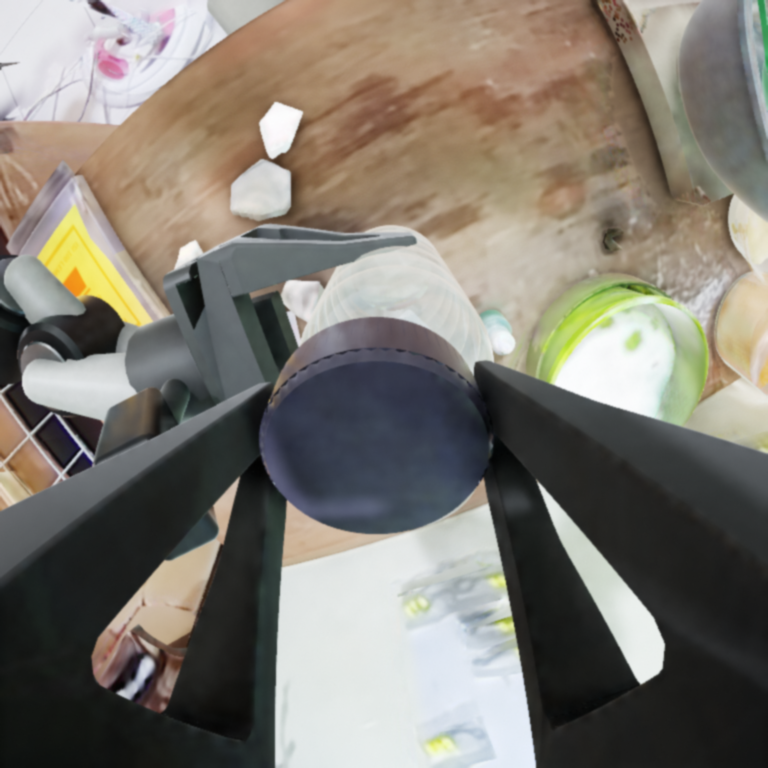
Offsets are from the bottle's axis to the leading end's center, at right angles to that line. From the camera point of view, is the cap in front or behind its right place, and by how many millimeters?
In front, 19.2 mm

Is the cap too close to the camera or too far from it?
Too close

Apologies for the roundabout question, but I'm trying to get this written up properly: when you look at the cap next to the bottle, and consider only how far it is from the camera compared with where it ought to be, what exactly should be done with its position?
Move it farther from the camera

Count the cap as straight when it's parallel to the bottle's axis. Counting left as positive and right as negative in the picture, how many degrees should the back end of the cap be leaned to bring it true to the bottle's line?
2°

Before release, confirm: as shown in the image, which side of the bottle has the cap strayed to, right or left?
Left

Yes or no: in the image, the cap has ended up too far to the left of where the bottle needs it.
Yes
